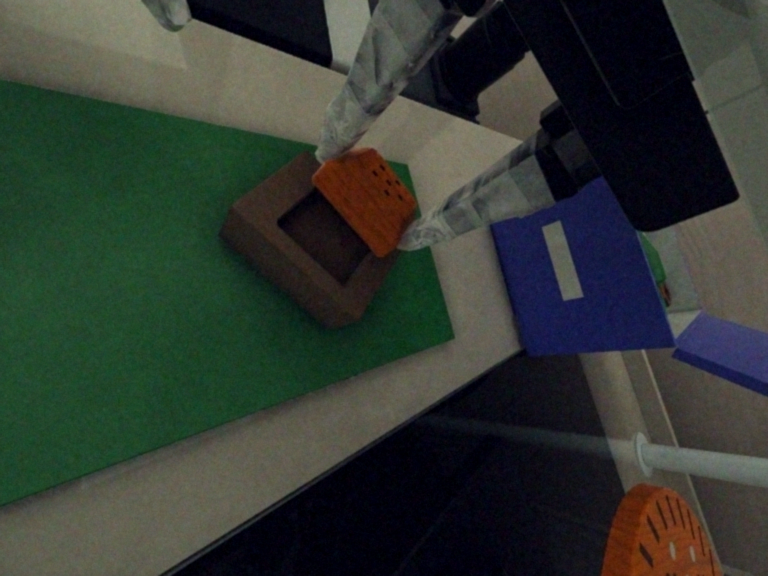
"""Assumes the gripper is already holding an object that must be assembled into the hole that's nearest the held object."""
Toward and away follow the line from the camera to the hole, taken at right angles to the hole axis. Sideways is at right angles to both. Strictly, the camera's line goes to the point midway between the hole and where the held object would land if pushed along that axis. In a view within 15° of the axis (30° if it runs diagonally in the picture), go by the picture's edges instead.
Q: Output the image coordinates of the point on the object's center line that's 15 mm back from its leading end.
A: (382, 188)
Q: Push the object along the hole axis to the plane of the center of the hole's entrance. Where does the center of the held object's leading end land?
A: (344, 221)
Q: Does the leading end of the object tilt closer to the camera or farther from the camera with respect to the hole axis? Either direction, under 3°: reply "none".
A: closer
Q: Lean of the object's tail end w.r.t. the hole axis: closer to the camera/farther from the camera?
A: farther
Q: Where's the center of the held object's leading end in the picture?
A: (360, 208)
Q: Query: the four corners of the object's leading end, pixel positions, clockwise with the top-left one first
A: (308, 181), (345, 162), (400, 228), (377, 259)
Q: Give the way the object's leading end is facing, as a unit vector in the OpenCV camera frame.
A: [-0.69, 0.42, 0.59]
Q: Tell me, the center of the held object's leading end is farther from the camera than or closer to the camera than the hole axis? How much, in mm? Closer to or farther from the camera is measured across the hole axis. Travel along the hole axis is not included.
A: farther, 10 mm
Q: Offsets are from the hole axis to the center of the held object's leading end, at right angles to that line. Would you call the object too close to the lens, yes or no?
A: No
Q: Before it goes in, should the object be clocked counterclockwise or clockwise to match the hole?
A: counterclockwise
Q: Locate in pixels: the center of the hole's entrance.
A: (333, 234)
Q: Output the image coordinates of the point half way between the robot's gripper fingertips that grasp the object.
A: (365, 203)
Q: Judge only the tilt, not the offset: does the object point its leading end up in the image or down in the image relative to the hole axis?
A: down
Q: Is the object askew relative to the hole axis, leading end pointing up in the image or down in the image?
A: down
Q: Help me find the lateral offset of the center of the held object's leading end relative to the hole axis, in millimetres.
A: 11 mm
